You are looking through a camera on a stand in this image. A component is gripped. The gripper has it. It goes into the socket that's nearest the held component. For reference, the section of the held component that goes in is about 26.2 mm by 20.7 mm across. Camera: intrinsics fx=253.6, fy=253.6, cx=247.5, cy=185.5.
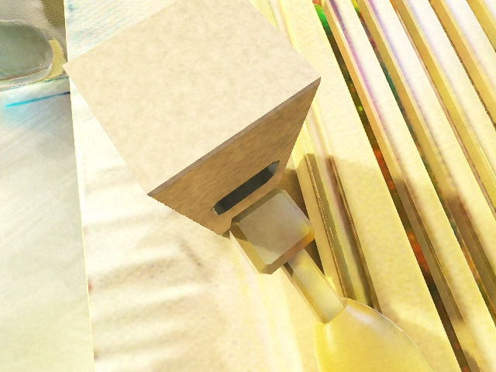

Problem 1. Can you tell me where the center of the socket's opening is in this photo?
(246, 190)
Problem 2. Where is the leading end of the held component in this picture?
(252, 208)
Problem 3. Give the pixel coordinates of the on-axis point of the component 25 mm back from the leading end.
(293, 261)
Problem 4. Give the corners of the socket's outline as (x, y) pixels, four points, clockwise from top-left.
(211, 206), (278, 159), (272, 177), (219, 216)
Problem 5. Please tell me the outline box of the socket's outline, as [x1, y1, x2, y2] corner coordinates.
[211, 159, 278, 216]
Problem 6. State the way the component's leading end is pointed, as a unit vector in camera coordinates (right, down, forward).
[-0.60, -0.76, 0.25]
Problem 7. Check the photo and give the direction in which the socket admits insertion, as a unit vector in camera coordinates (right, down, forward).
[-0.59, -0.78, 0.21]
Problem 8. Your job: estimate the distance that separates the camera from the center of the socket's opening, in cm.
9.3 cm
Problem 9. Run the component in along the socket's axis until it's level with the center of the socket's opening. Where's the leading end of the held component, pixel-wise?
(244, 197)
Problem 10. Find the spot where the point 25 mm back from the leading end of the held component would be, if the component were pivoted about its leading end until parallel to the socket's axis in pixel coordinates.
(292, 261)
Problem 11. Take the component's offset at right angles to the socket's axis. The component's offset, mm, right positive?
-2.3 mm
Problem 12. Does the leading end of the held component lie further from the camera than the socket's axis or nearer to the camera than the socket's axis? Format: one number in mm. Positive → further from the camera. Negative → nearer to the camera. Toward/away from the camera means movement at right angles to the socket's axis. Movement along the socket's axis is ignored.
8.6
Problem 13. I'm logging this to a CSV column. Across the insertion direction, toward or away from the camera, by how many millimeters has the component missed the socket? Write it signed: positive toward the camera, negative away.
-8.6
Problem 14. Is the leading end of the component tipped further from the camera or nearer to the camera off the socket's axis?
Further
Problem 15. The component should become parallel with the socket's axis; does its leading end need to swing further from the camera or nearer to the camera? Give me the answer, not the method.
Nearer
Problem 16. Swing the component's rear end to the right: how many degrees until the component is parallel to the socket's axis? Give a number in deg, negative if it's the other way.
-1
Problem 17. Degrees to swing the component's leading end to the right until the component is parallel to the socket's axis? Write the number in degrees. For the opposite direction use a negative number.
1
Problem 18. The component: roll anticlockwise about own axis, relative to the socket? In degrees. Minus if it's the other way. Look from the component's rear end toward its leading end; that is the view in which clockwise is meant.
-7
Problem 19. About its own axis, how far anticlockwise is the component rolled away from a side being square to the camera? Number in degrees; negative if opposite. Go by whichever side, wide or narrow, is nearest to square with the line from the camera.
-13
